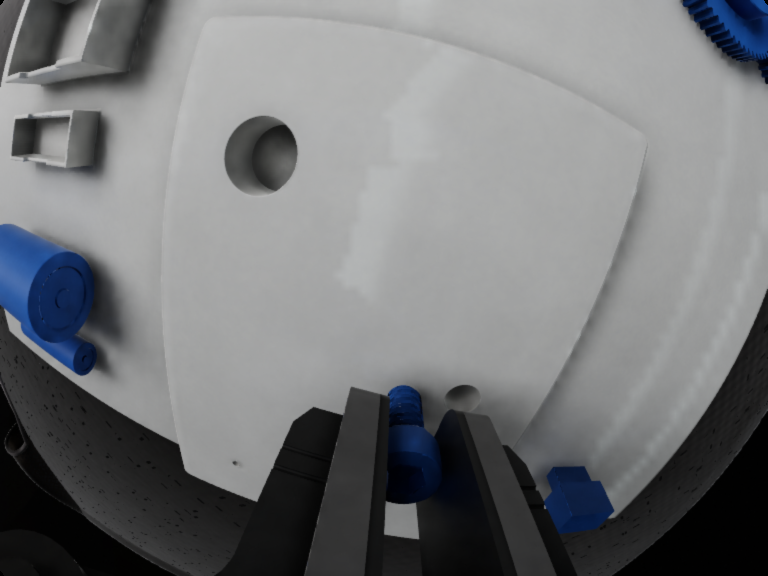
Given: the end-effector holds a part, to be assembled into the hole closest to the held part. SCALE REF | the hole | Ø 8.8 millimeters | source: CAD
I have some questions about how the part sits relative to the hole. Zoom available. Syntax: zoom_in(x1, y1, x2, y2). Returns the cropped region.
zoom_in(270, 290, 540, 560)
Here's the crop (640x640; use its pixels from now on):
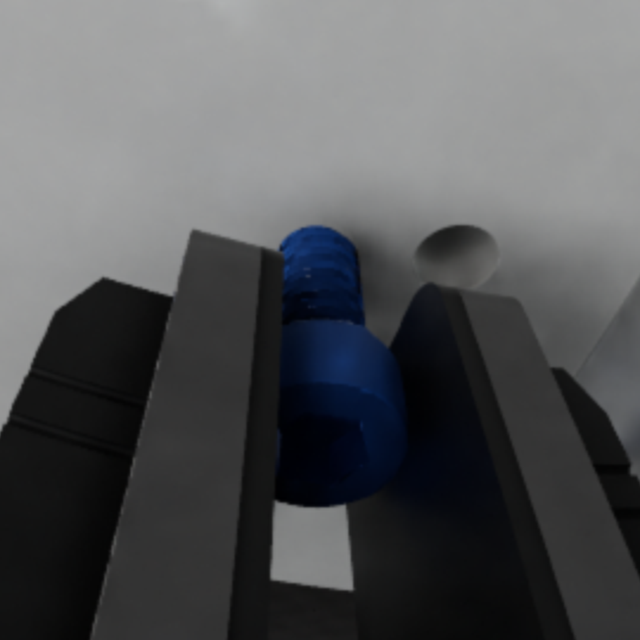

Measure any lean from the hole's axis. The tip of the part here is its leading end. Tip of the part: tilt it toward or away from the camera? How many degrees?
Toward, 9.5°

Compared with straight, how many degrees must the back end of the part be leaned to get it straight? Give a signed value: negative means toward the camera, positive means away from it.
+9.5°

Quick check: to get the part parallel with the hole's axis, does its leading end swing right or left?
Right

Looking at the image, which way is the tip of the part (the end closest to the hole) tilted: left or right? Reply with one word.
left

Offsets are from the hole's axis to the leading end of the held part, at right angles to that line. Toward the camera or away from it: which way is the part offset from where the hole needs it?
Toward

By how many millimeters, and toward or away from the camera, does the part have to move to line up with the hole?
3.9 mm away from the camera.
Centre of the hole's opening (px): [456, 260]
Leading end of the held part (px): [317, 259]
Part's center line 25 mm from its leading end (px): [317, 421]
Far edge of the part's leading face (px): [322, 294]
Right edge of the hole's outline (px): [498, 254]
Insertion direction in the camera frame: [0.07, -0.34, 0.94]
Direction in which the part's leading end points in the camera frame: [0.05, -0.17, 0.98]
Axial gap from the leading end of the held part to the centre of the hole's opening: 2.1 mm
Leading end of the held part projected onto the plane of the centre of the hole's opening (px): [318, 247]
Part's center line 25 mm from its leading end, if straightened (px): [311, 458]
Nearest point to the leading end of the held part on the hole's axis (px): [459, 273]
